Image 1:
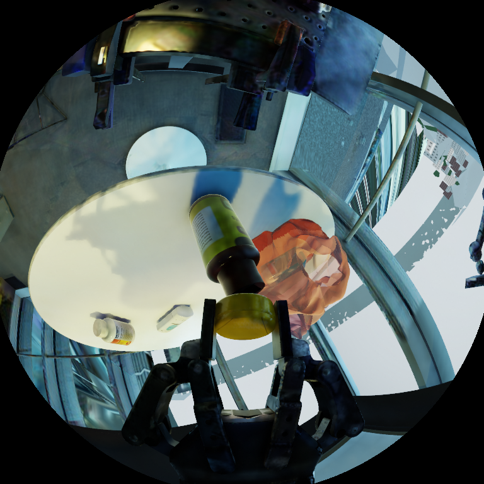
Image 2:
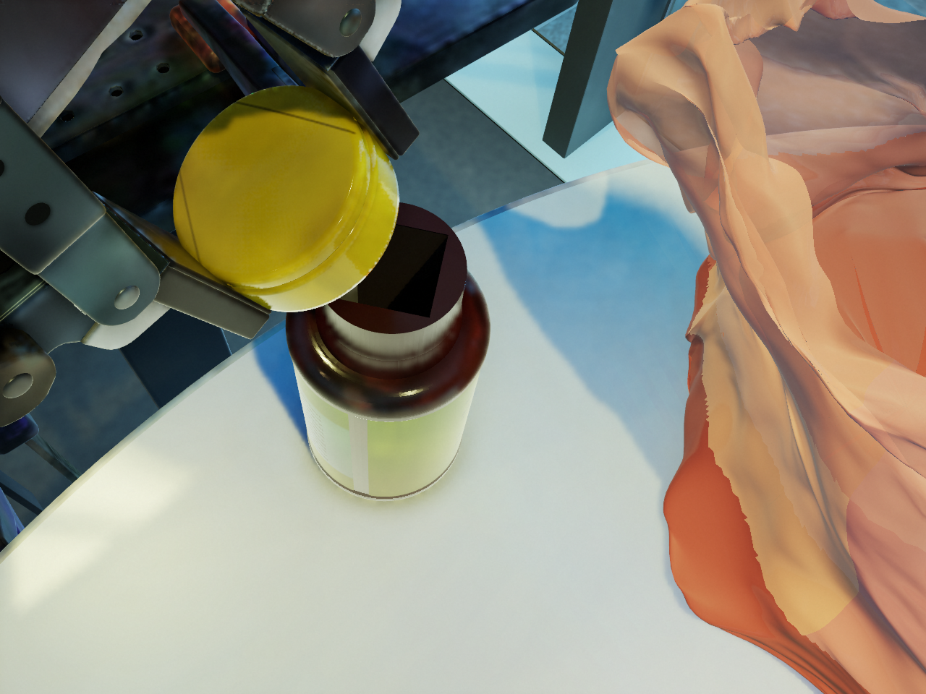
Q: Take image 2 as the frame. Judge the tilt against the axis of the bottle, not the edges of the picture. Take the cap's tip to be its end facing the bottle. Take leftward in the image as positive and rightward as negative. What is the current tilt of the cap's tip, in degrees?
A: -25°

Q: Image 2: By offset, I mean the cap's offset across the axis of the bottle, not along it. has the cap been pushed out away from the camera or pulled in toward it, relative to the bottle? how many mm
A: pushed out away from the camera, 3.1 mm

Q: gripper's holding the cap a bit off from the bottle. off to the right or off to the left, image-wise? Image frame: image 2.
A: to the left

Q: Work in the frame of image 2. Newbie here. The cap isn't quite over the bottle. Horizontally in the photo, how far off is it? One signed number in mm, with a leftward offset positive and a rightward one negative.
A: +17.0 mm

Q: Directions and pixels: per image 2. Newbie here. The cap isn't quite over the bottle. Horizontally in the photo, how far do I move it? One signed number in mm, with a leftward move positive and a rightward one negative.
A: -17.0 mm

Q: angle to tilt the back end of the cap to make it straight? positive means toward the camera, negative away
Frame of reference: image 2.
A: -6°
